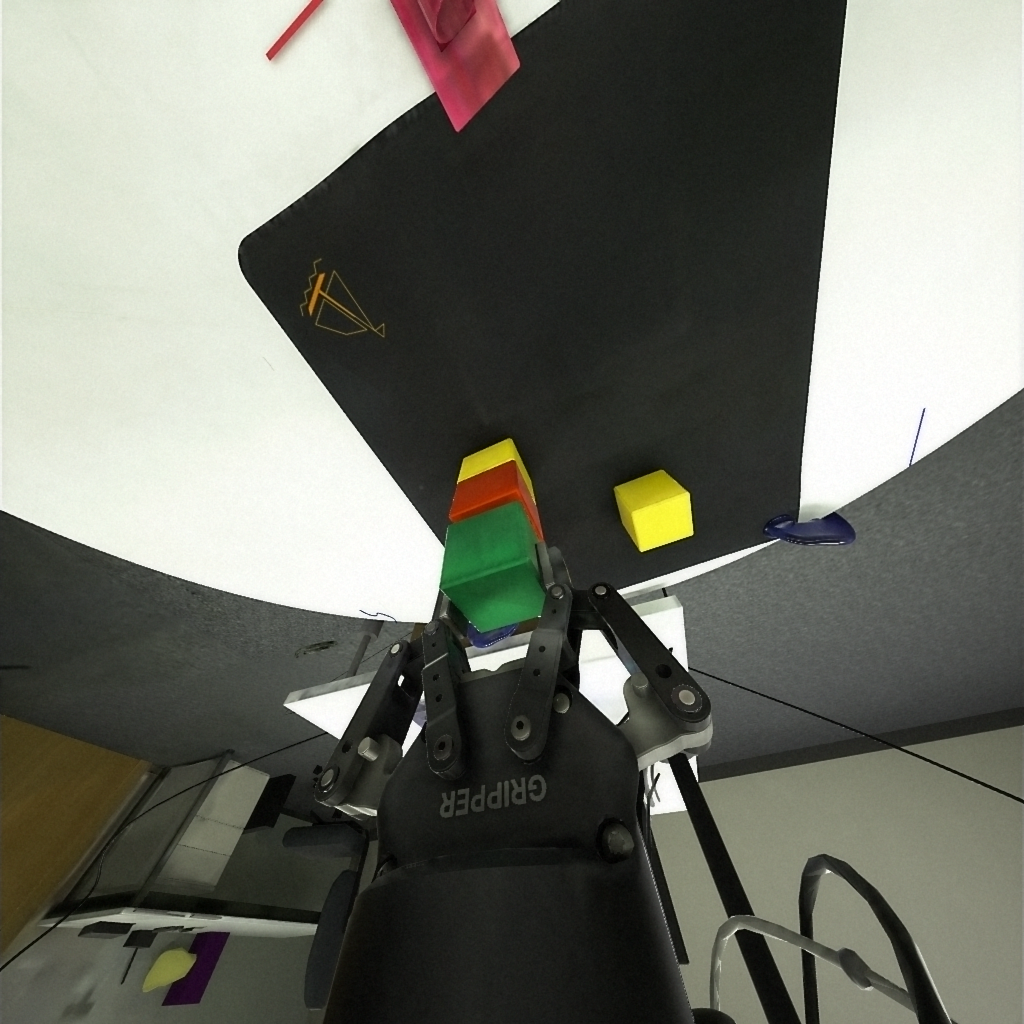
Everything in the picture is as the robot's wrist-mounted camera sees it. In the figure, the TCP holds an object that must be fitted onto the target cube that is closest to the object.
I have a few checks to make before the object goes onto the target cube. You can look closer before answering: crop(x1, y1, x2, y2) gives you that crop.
crop(380, 470, 560, 650)
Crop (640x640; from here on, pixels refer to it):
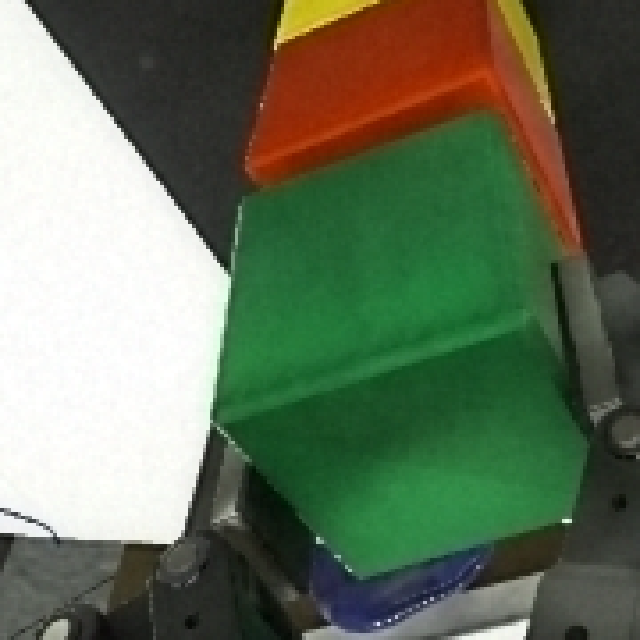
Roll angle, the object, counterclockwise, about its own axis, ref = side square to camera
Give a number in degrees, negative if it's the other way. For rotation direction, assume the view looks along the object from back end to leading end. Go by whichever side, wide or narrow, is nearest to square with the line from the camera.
21
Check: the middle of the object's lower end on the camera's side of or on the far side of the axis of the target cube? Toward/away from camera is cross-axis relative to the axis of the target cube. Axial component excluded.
Far side
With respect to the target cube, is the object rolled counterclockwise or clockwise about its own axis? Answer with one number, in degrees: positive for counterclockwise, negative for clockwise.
-1
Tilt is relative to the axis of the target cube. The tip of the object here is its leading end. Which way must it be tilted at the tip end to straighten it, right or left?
right
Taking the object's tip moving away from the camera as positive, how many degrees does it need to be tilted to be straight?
6°
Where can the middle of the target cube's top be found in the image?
x=419, y=219
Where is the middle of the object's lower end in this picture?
x=419, y=241
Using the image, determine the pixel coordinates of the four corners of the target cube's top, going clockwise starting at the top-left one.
x=242, y=166, x=489, y=68, x=584, y=267, x=361, y=346
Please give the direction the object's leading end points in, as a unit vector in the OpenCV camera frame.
[-0.07, -0.61, 0.79]
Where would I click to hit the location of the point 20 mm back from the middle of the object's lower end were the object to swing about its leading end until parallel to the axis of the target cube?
x=419, y=312
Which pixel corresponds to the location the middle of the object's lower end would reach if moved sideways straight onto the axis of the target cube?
x=419, y=229
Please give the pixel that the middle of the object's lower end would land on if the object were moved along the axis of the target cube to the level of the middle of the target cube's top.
x=419, y=231
